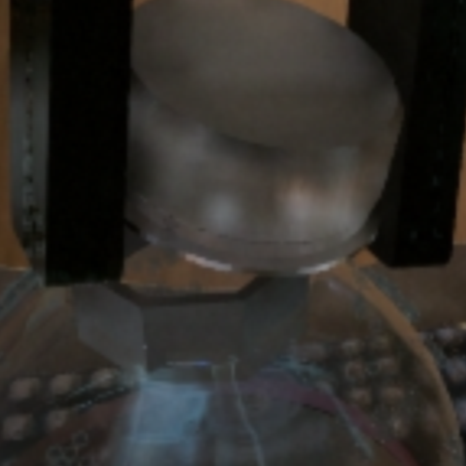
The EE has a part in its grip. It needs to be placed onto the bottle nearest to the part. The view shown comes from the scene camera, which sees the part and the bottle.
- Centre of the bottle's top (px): (190, 226)
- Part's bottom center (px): (240, 175)
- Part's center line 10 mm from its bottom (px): (264, 99)
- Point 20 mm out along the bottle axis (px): (180, 68)
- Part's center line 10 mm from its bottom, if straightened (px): (237, 97)
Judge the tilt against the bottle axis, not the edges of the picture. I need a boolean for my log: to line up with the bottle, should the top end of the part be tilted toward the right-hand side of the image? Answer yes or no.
no
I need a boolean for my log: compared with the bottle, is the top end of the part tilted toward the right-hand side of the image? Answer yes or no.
yes
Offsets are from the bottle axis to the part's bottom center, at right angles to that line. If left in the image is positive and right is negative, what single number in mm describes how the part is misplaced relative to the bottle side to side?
-5.2 mm
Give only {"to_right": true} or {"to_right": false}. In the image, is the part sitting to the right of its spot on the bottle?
{"to_right": true}
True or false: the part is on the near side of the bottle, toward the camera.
False
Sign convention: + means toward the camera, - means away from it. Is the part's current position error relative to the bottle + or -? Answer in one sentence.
The error is -.
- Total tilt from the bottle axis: 15°
